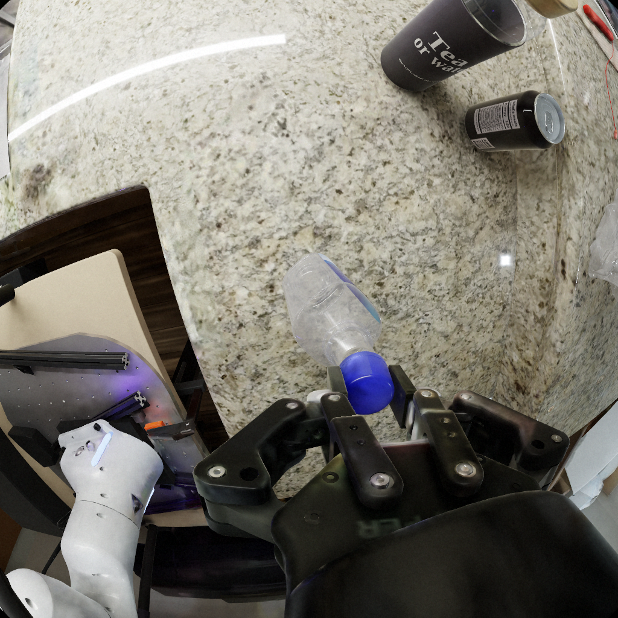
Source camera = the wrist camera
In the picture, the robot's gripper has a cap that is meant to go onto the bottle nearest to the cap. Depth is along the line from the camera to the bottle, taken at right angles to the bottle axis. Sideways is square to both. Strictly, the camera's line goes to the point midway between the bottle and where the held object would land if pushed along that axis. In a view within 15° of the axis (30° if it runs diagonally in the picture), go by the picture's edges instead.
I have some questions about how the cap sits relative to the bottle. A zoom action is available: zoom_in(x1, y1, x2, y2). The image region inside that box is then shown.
zoom_in(310, 320, 410, 420)
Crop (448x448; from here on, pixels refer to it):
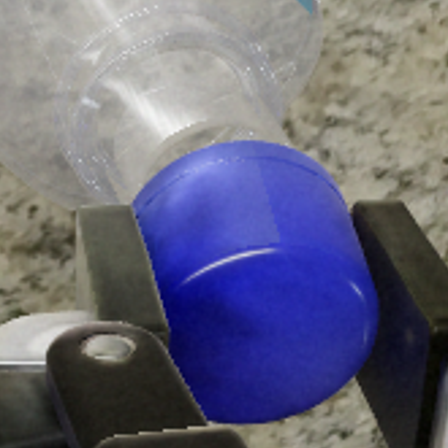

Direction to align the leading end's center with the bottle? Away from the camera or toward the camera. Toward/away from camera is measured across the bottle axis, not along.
Toward

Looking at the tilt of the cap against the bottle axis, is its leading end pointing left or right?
Right
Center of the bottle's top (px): (215, 195)
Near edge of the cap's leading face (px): (189, 151)
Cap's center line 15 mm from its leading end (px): (252, 305)
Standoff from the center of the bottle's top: 7.9 mm
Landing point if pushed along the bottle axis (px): (217, 204)
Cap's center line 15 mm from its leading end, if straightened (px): (270, 301)
